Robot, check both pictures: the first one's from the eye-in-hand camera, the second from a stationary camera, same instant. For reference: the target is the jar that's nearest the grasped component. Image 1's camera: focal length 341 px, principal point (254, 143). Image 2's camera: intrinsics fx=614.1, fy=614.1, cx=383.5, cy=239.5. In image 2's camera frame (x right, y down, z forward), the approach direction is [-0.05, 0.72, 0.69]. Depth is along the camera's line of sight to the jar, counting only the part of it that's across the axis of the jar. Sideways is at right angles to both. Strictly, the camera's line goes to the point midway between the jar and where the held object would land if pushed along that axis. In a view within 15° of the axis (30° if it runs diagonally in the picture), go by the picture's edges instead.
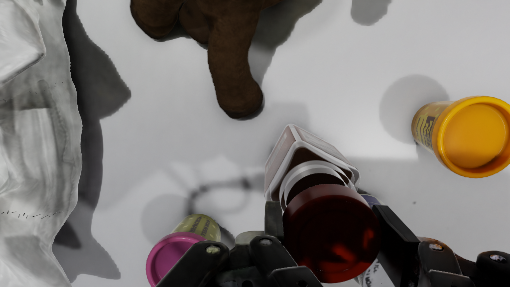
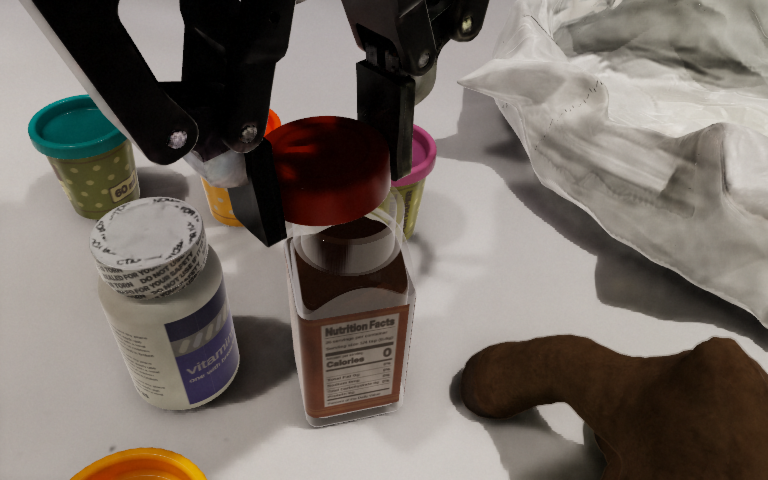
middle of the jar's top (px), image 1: (319, 205)
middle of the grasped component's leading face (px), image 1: (326, 226)
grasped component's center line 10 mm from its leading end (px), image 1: (330, 237)
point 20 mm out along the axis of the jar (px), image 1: (326, 222)
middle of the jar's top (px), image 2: (348, 204)
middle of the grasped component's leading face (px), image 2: (324, 184)
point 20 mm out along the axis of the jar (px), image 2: (348, 155)
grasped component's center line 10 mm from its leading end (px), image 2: (322, 159)
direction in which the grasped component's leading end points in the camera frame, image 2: [0.02, 0.75, 0.66]
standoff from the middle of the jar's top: 4.7 mm
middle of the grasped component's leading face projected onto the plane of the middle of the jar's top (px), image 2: (325, 194)
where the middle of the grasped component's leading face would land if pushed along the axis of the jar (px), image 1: (325, 222)
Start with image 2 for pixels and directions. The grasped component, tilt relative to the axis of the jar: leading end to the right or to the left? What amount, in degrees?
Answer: right, 4 degrees
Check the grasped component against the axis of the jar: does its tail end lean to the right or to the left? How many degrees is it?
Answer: left, 4 degrees
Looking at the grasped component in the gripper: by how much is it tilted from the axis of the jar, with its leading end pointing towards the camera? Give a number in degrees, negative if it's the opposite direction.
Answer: 3
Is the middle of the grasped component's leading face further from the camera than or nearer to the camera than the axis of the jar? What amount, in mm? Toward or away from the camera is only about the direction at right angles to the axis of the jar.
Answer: further, 5.0 mm
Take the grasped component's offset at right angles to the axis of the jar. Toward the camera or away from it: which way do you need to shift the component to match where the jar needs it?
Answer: Toward
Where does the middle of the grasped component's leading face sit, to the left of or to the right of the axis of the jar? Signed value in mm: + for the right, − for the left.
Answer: -7.7
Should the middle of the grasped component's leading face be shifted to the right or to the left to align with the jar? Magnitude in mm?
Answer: right, 7.7 mm
